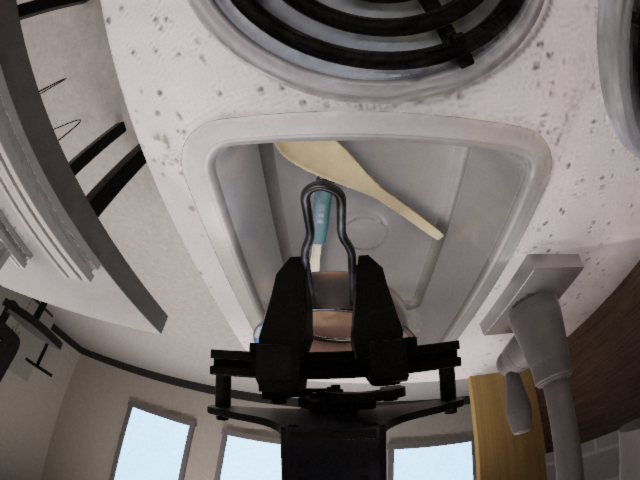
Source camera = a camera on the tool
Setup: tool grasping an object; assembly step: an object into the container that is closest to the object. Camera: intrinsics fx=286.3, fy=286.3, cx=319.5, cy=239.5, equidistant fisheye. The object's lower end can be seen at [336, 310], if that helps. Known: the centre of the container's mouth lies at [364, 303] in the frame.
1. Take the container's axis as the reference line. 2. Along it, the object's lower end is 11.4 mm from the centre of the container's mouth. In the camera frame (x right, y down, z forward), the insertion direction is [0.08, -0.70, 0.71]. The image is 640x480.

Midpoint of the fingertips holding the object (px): [329, 261]
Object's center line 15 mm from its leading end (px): [335, 330]
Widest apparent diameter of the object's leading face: 132 px
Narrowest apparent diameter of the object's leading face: 70 px
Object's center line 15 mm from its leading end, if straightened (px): [335, 330]
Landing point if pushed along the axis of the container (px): [337, 296]
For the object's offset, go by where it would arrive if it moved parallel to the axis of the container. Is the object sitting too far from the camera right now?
No
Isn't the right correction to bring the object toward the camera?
No
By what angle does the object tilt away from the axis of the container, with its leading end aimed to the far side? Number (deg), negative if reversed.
0
